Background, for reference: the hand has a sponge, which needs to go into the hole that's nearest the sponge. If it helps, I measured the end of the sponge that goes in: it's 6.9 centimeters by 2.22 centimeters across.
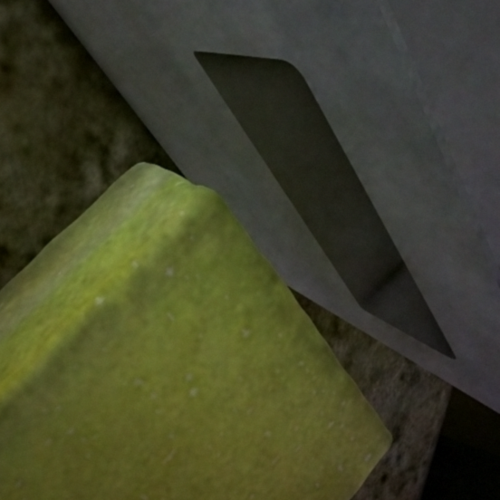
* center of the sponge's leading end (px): (285, 308)
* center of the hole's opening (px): (337, 220)
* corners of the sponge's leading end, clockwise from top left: (142, 151), (217, 183), (404, 438), (324, 380)
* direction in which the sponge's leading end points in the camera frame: [0.69, -0.70, 0.20]
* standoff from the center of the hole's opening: 1.9 cm
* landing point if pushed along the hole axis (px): (356, 230)
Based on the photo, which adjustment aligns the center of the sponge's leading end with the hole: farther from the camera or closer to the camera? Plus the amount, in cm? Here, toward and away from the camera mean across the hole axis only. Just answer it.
farther, 0.3 cm
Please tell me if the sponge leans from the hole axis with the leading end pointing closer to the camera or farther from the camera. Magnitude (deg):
farther, 1°
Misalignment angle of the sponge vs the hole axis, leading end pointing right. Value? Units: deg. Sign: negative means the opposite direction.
0
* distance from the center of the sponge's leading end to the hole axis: 0.4 cm
